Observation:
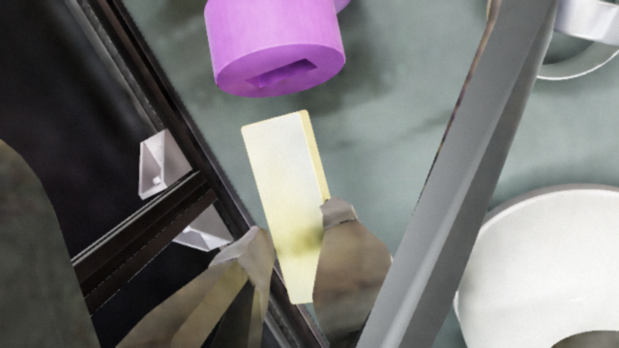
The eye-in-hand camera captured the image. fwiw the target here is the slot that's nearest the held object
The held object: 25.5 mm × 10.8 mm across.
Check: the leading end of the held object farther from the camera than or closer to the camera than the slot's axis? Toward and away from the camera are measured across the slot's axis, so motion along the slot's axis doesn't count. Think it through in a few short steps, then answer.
Leading end at [273, 117], slot at [281, 73]
Gap along the axis ≈ 16.7 mm
Pushed straight in, it lands at [266, 78]
Its miss has a component of 1.9 px farther from the camera
Scale that way ≈ 0.94 px/mm
Offset = 1.9 / 0.94 = 2.0 mm
=> Farther
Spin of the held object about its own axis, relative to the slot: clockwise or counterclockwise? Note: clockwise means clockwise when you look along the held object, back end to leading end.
Clockwise
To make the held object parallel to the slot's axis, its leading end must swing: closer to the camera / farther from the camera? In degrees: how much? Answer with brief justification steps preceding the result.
If it were straight, the held object would be seen about 74° from end-on
It's seen about 91° from end-on
Its back end leans 91 - 74 = 17° farther from the camera, so its leading end points closer to the camera
=> 17 degrees farther
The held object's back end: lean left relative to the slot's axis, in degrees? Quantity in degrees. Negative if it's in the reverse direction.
-5
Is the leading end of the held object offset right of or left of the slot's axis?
Left
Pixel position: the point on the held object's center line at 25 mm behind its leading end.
[290, 178]
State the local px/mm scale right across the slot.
2.5
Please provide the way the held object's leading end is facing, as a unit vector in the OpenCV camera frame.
[-0.26, -0.96, -0.14]
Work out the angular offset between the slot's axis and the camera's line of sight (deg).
69
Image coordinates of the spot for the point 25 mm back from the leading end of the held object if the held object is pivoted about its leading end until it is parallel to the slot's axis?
[284, 179]
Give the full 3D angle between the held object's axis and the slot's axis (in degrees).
18
